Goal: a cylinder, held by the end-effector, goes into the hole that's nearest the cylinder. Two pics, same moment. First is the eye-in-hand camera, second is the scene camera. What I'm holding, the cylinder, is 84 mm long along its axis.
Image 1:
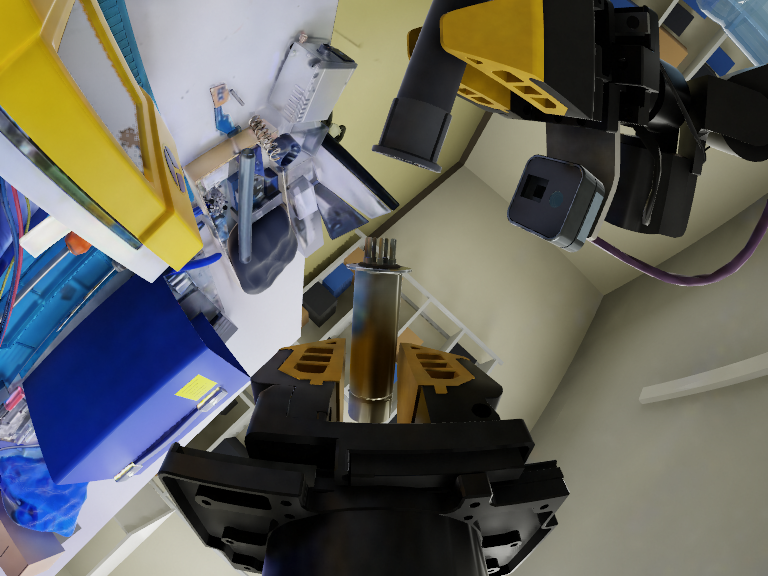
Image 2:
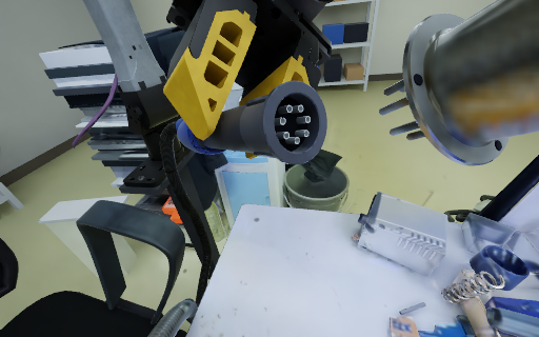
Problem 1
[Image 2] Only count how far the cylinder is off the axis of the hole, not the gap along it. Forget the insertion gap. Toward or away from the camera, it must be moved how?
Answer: Toward the camera

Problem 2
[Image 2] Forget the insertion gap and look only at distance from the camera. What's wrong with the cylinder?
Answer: Too far from the camera.

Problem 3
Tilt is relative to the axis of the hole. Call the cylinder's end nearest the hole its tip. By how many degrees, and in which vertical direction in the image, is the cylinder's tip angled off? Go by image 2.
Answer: 15° down

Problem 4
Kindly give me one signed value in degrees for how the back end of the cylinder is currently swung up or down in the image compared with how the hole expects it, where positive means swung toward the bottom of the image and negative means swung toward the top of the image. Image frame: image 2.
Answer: -15°

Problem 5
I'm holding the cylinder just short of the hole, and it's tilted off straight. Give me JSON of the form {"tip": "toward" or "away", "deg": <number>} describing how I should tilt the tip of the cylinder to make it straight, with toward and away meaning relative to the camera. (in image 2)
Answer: {"tip": "toward", "deg": 11}
